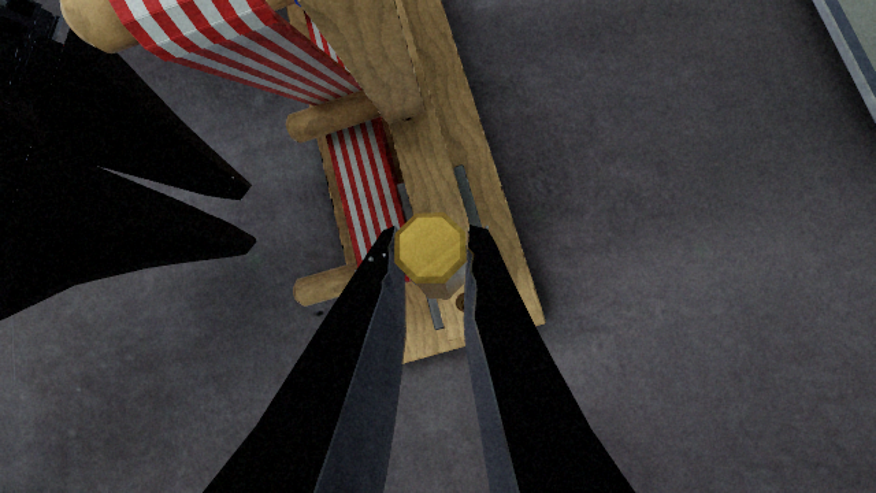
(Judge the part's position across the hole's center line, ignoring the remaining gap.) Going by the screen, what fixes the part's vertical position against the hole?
Bring it lower

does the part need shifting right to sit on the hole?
yes

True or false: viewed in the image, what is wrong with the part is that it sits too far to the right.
False

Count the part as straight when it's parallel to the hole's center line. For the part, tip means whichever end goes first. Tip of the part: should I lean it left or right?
Right.

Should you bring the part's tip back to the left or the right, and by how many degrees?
The right, 3.7°

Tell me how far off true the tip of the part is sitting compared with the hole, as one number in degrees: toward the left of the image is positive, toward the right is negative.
3.7°
